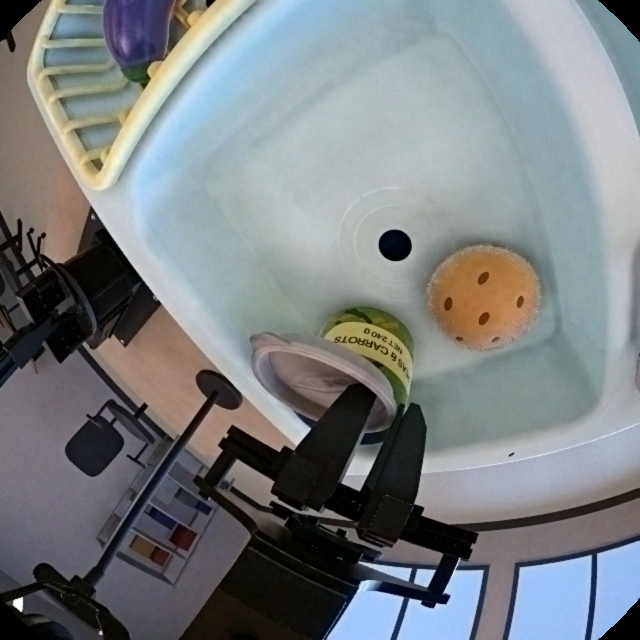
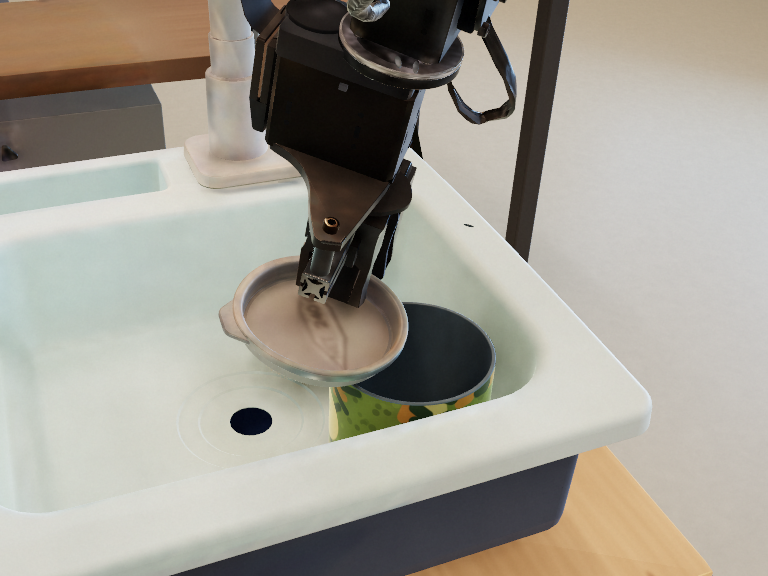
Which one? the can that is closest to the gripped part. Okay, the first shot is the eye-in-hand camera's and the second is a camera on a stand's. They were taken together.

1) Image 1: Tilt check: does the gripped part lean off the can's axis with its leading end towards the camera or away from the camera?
towards
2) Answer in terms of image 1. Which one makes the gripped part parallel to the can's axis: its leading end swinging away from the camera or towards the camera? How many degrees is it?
away, 13 deg
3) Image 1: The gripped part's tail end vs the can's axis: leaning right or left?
left
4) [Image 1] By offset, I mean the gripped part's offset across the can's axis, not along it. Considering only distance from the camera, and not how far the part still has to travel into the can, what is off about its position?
It is too close to the camera
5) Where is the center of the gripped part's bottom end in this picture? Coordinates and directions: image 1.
(327, 378)
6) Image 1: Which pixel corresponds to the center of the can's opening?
(343, 414)
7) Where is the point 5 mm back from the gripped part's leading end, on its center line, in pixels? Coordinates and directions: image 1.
(323, 388)
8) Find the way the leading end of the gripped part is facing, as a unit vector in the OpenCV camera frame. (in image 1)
[0.38, -0.72, 0.58]
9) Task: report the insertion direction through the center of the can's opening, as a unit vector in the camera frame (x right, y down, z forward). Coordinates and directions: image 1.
[0.33, -0.58, 0.74]
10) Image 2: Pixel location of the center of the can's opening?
(413, 349)
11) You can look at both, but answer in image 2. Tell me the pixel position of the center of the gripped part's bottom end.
(317, 329)
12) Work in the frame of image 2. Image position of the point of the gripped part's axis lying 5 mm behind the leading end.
(320, 319)
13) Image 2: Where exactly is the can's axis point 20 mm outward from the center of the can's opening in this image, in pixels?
(416, 306)
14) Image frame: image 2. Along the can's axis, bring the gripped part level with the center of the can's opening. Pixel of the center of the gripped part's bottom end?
(317, 344)
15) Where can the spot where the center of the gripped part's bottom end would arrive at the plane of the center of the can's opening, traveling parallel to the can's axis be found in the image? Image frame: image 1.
(332, 366)
